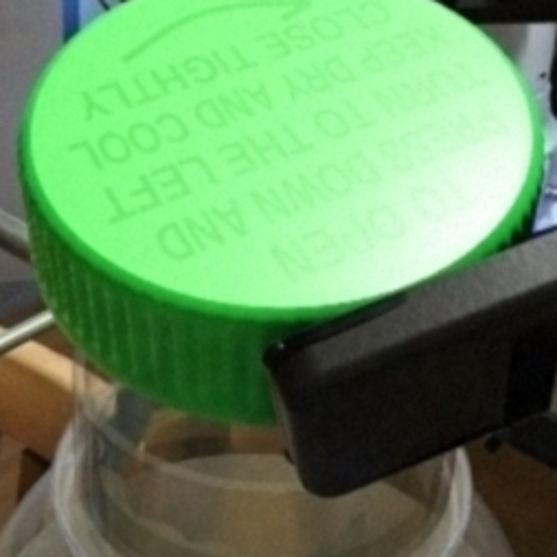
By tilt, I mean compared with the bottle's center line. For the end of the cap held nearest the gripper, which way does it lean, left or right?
left
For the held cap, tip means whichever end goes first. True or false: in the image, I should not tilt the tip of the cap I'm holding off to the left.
False
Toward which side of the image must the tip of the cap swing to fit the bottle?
Left
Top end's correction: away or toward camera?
away
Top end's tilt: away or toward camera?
toward
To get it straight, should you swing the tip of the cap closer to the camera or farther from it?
closer
